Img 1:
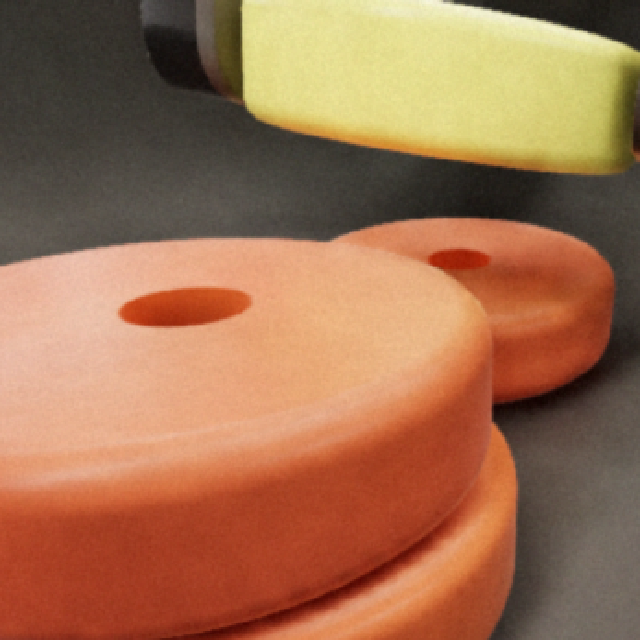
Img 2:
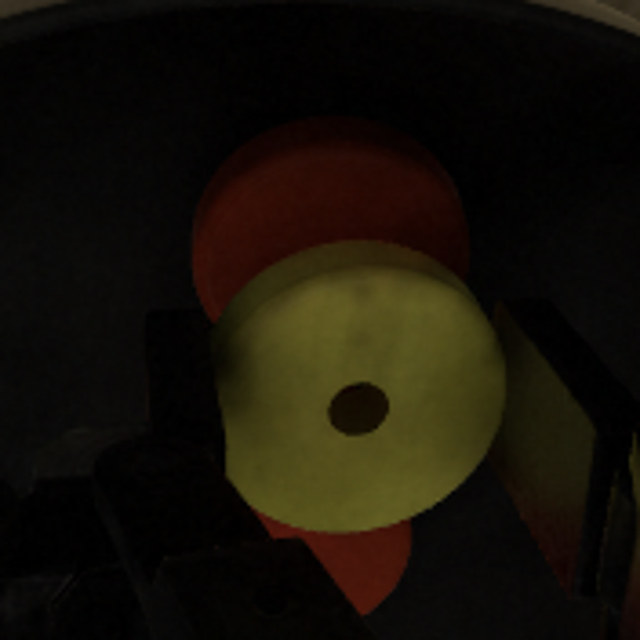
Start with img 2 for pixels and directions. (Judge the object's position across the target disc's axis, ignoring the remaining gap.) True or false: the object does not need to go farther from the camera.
True

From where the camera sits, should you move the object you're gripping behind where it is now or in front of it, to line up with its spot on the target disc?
In front

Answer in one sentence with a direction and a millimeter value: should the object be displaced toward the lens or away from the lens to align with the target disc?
It should be displaced 6.7 mm toward the lens.

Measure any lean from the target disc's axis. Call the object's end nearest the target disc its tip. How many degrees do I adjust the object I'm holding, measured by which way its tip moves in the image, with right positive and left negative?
6°

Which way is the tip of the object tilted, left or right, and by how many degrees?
Left, 6 degrees

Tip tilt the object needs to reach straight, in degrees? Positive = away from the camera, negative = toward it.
-7°

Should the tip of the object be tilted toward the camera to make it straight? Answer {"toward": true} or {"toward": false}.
{"toward": true}
